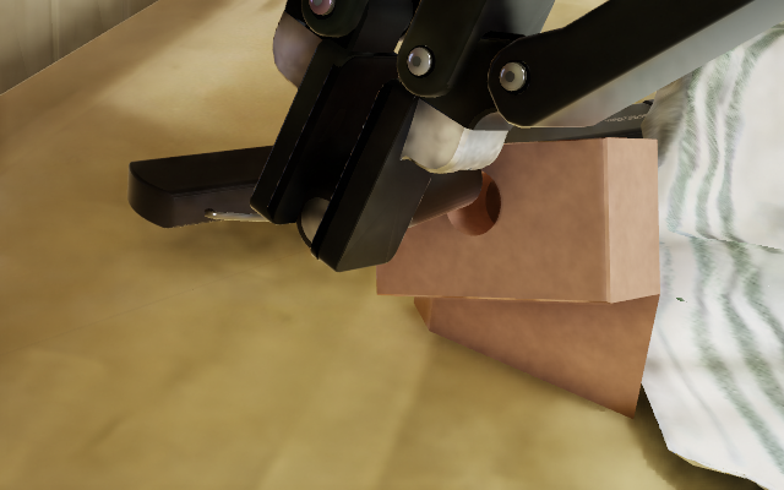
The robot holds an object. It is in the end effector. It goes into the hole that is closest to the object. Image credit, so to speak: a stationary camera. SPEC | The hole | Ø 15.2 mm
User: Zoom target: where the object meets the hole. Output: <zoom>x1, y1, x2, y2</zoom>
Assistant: <zoom>360, 90, 540, 270</zoom>
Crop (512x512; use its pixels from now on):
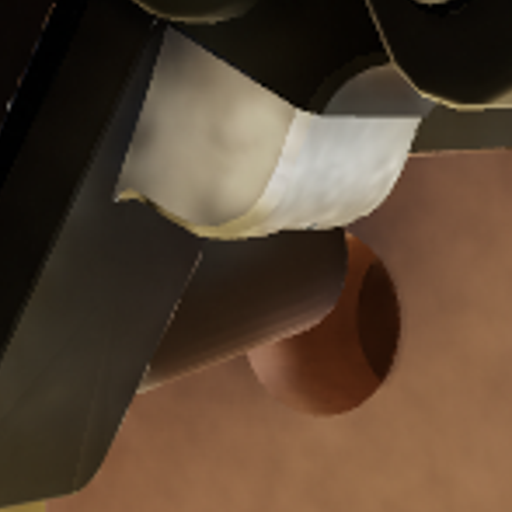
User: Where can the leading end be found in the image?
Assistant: (286, 243)
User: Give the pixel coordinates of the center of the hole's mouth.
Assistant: (319, 321)
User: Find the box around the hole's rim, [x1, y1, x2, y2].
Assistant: [242, 227, 399, 416]
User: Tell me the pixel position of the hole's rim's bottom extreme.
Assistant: (322, 416)
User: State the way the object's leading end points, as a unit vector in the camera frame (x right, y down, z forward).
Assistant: [0.59, -0.23, 0.77]
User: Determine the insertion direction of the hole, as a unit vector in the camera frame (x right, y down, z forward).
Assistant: [0.61, -0.05, 0.79]
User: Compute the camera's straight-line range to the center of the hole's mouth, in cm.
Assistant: 28.2 cm
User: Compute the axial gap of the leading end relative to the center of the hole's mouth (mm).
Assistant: 1 mm
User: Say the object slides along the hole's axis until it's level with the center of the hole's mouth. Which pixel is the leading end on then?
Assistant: (292, 243)
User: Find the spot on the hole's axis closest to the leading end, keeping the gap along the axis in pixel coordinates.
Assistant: (314, 322)
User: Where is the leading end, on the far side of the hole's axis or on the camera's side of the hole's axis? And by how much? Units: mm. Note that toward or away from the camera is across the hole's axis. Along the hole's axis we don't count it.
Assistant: far side, 3 mm
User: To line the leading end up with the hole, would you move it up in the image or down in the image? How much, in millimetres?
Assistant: down, 6 mm
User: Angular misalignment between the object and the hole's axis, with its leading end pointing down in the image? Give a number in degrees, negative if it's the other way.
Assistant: -10
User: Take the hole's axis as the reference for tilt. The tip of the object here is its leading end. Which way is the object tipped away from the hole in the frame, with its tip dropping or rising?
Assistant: rising
